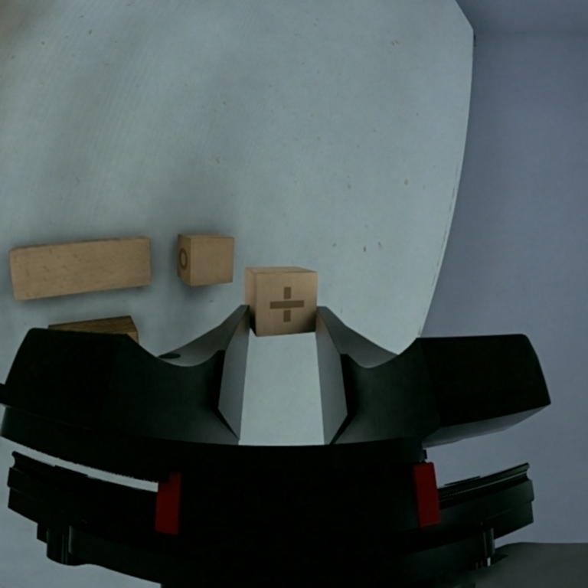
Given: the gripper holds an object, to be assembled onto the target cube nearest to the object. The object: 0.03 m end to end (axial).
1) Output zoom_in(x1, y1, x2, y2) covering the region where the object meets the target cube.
zoom_in(130, 200, 340, 410)
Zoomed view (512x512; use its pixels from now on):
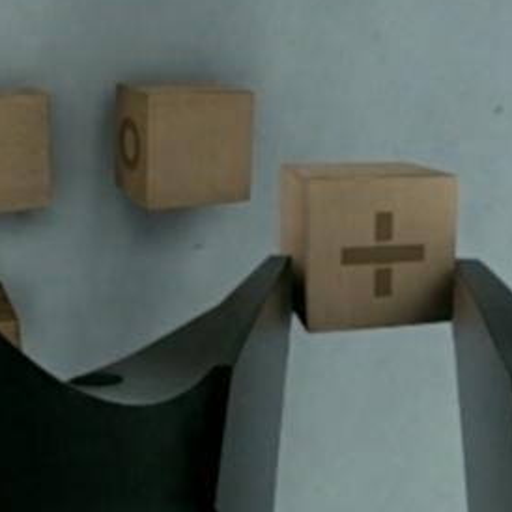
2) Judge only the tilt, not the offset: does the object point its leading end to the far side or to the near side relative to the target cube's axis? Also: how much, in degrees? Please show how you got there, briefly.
If it were straight, the object would be seen about 38° from end-on
It's seen about 17° from end-on
Its back end leans 38 - 17 = 21° to the near side, so its leading end points to the far side
Answer: 21° to the far side
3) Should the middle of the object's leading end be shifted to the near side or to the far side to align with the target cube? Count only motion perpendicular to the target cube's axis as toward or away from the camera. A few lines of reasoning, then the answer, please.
Leading end at (344, 227), target cube at (202, 150)
Gap along the axis ≈ 41.6 mm
Pushed straight on, it lands at (259, 188)
Its miss has a component of 68.1 px to the far side
Scale that way ≈ 3.32 px/mm
Offset = 68.1 / 3.32 = 20.5 mm
Answer: Near side
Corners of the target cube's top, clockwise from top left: (147, 92), (256, 90), (252, 202), (146, 212)
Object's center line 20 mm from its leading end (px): (368, 244)
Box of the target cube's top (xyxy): [146, 90, 256, 212]
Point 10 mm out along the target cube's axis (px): (217, 156)
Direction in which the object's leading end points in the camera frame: [-0.32, -0.17, 0.93]
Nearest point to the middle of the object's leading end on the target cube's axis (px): (279, 183)
